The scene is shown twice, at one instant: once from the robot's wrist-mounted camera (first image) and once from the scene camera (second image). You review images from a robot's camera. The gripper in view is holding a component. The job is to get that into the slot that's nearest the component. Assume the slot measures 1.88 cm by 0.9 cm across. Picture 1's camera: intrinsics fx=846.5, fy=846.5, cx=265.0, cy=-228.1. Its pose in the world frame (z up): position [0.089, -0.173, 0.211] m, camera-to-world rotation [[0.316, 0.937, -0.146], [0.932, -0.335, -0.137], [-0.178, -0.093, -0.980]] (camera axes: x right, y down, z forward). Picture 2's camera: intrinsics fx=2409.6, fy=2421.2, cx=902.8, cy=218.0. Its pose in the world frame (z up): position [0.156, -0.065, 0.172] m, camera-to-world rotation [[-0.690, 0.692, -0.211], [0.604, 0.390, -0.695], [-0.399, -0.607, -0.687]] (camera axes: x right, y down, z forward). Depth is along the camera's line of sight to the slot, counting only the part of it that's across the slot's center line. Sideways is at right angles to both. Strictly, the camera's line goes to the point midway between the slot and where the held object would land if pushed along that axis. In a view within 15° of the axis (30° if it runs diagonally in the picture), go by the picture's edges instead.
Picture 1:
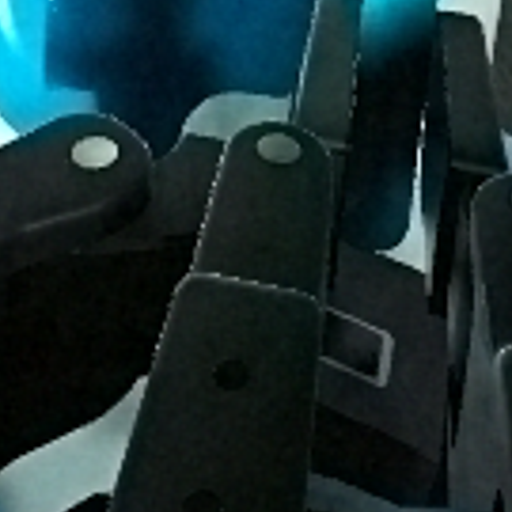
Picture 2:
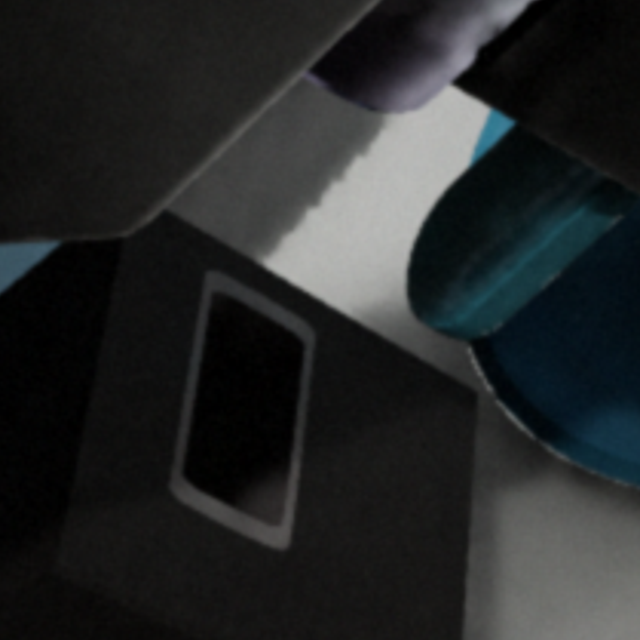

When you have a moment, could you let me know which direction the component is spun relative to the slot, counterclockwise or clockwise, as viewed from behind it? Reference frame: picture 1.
Counterclockwise
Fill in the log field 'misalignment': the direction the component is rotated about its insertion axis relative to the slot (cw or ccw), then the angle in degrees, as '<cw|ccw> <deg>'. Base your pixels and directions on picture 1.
ccw 5
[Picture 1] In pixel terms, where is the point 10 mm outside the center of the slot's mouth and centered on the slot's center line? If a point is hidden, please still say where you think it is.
(342, 288)
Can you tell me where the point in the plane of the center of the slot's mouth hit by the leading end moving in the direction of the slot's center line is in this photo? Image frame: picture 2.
(253, 426)
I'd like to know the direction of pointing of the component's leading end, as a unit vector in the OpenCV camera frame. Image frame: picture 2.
[-0.72, 0.61, 0.32]
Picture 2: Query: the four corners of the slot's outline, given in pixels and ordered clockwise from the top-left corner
(213, 285), (307, 338), (282, 533), (180, 481)
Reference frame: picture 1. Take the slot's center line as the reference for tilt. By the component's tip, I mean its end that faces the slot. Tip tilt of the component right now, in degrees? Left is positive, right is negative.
-10°
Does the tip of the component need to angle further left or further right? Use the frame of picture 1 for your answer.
Further left
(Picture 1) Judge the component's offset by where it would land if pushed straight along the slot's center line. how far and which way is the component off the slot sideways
1 mm right
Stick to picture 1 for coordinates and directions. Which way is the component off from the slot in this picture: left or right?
right
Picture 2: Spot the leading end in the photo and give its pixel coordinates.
(420, 305)
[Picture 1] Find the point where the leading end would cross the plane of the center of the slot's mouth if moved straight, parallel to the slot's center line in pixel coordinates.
(337, 333)
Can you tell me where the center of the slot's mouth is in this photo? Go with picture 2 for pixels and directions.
(246, 406)
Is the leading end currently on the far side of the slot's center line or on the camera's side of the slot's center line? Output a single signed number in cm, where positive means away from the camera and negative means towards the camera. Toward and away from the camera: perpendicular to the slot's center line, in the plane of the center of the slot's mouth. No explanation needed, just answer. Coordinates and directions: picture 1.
0.1
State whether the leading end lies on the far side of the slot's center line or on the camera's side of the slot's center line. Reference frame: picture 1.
Far side
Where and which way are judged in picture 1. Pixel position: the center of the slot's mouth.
(327, 333)
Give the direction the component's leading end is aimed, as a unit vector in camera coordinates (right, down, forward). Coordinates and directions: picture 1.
[-0.07, 0.97, 0.24]
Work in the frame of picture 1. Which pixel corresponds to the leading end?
(365, 246)
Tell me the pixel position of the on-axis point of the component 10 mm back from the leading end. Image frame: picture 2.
(513, 218)
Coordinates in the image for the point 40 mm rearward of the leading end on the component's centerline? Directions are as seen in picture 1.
(390, 29)
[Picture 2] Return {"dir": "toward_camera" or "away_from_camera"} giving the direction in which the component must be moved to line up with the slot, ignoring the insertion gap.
{"dir": "away_from_camera"}
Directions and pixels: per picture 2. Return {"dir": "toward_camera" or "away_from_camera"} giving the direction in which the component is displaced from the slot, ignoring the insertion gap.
{"dir": "toward_camera"}
